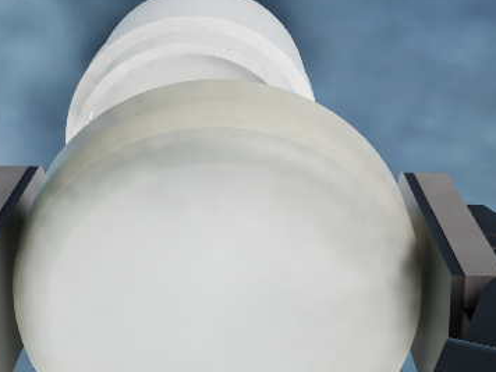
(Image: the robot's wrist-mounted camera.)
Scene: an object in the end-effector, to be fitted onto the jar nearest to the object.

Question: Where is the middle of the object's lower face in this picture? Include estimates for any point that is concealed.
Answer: [219, 255]

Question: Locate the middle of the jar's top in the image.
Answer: [190, 160]

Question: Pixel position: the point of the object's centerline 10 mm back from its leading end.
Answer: [217, 296]

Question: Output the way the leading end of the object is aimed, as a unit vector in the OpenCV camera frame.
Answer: [0.00, -0.28, 0.96]

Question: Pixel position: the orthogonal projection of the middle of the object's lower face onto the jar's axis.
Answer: [177, 254]

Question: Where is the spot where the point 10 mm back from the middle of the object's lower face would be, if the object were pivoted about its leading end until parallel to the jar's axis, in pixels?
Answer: [217, 288]

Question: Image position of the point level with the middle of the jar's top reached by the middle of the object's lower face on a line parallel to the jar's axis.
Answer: [223, 161]

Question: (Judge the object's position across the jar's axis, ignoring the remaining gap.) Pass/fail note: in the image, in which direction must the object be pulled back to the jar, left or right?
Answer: Left

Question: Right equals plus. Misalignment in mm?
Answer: 6.0 mm

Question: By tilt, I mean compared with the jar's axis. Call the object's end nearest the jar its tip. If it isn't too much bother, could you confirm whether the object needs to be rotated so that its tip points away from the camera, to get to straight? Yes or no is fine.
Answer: Yes
